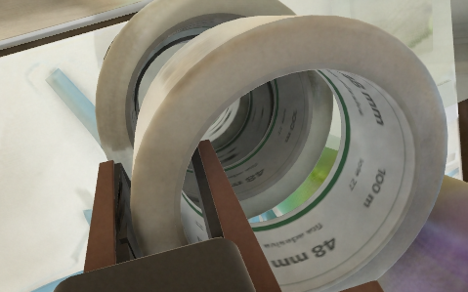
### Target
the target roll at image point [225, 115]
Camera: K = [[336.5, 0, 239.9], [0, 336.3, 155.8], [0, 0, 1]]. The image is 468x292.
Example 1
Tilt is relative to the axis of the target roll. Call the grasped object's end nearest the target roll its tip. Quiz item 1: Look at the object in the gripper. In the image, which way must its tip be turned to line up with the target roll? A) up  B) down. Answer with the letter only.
B
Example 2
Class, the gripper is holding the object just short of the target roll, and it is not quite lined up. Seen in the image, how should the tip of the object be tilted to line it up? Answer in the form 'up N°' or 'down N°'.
down 6°
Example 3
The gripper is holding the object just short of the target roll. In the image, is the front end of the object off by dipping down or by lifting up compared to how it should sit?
up
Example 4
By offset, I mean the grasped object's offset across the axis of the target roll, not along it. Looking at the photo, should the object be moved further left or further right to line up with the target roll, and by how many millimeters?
Further left, 13 mm
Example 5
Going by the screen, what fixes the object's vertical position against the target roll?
Bring it higher
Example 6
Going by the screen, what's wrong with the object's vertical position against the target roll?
It's low
